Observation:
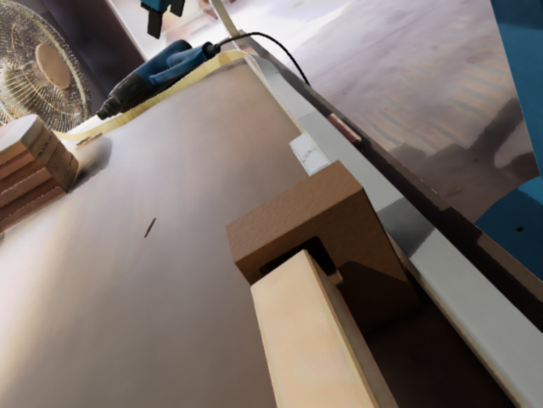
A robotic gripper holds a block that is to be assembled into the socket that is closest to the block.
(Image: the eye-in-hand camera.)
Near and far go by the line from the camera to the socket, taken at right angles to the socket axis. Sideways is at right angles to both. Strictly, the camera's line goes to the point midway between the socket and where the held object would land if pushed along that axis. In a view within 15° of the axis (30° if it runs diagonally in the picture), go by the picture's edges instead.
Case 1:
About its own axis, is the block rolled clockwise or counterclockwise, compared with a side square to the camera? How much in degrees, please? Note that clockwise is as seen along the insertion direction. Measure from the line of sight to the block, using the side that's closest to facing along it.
17.1° counterclockwise

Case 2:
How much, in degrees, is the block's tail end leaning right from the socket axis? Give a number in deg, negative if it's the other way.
-1.1

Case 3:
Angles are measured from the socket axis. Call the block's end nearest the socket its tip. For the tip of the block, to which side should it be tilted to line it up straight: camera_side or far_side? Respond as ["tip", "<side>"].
["tip", "camera_side"]

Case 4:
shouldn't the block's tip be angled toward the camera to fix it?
yes

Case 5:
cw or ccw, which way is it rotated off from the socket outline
ccw

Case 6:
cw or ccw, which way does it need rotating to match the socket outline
cw

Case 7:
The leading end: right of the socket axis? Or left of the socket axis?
Left

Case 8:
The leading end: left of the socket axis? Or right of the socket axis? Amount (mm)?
5.9 mm left
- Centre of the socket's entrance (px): [302, 275]
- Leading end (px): [295, 289]
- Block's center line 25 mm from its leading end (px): [306, 319]
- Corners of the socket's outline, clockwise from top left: [257, 268], [317, 234], [345, 282], [289, 314]
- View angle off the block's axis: 35.1°
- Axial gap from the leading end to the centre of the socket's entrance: 9.5 mm
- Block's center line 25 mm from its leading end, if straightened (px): [308, 320]
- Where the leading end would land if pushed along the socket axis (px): [291, 278]
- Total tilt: 2.0°
